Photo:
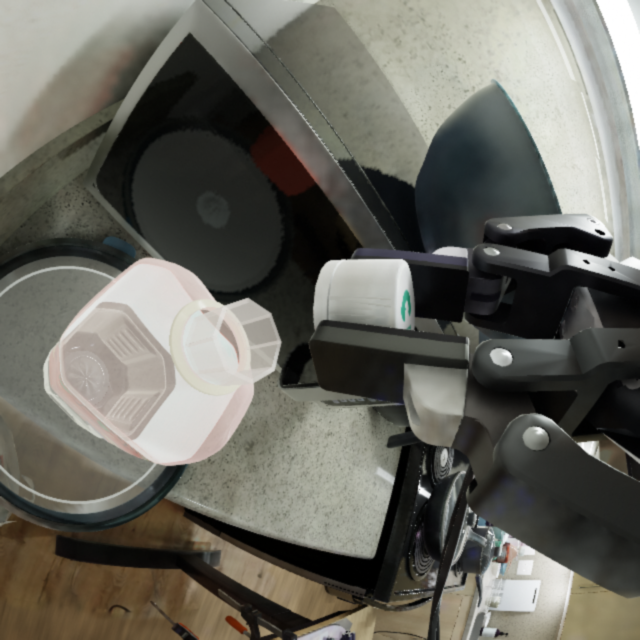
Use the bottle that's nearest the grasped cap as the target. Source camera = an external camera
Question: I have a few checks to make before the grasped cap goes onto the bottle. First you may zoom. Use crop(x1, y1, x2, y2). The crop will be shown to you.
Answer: crop(140, 180, 440, 480)
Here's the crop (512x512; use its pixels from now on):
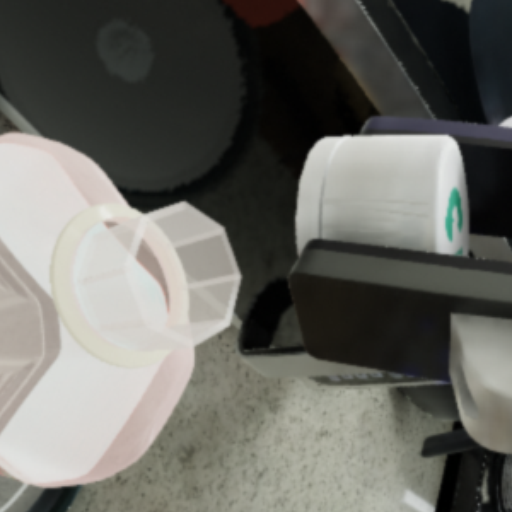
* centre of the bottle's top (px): (187, 273)
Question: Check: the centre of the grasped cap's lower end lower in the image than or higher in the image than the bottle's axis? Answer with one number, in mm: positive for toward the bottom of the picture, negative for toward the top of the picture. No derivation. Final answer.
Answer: -2
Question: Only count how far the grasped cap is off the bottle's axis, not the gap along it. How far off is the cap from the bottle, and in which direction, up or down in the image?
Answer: 2 mm up
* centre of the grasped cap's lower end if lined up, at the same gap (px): (253, 258)
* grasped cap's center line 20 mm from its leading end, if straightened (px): (429, 202)
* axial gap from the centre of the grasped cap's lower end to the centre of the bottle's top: 16 mm
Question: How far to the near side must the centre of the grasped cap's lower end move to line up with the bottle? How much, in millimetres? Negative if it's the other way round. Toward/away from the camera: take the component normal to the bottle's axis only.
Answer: 21
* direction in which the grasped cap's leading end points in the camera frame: [-0.89, -0.01, 0.45]
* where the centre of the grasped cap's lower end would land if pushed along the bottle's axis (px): (265, 243)
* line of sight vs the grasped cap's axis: 66°
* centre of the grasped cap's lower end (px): (330, 227)
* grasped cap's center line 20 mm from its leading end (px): (440, 227)
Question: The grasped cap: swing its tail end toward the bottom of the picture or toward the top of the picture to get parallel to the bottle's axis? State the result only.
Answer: up
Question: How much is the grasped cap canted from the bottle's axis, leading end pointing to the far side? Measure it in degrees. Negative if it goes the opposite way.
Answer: -11
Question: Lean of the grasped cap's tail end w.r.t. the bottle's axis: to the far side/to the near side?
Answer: far side
